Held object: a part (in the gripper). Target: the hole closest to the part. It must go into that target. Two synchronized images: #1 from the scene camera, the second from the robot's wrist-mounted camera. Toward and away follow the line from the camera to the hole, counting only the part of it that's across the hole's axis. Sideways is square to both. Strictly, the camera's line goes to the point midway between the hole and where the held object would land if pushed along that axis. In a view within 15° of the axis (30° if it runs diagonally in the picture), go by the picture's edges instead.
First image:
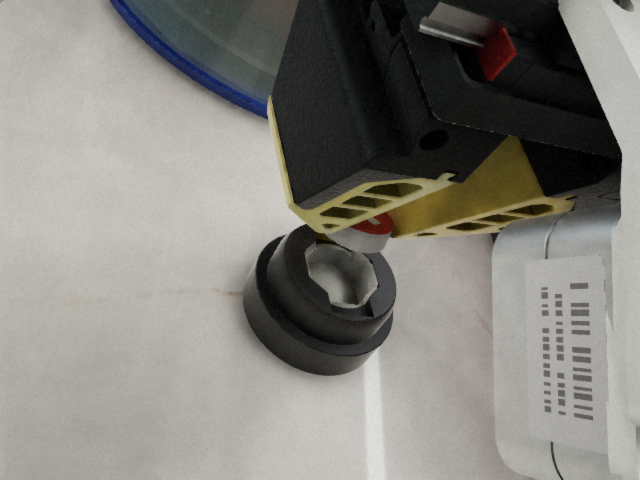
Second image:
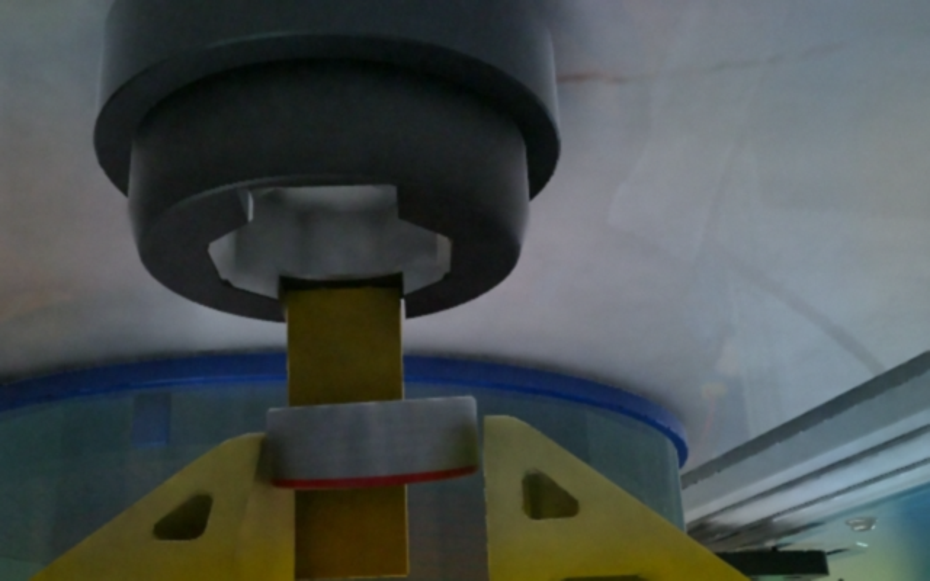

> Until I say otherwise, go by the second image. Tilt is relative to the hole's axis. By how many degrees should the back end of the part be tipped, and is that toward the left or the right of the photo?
2.6°, toward the left.
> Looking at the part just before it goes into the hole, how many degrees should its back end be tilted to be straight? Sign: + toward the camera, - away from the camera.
+15.9°
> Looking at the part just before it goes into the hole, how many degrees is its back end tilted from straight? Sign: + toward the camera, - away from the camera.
-15.9°
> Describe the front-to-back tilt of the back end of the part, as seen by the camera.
Leaning away from the camera
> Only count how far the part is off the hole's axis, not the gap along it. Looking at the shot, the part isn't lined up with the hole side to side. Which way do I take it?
Left
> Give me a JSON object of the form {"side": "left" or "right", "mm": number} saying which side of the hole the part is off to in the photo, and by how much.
{"side": "right", "mm": 4.2}
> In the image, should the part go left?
Yes
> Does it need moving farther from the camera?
No.
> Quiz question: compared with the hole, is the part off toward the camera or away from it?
Away from it
